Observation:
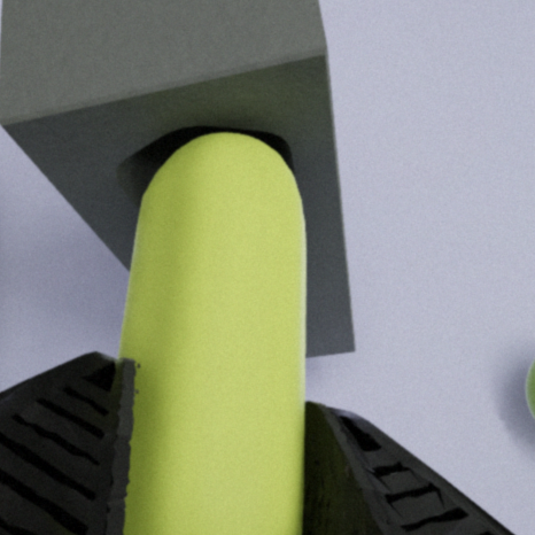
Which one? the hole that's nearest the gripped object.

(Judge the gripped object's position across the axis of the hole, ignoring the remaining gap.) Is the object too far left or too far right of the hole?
right

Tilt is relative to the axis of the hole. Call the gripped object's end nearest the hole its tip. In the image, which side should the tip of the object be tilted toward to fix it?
Left

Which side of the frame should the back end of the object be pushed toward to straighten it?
Right

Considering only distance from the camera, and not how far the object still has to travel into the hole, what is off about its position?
It is too close to the camera

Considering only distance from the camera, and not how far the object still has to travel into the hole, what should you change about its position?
Move it farther from the camera

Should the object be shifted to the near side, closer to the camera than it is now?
No

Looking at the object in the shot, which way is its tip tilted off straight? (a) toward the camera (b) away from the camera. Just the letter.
b

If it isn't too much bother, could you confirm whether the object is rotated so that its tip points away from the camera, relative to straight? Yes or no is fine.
Yes
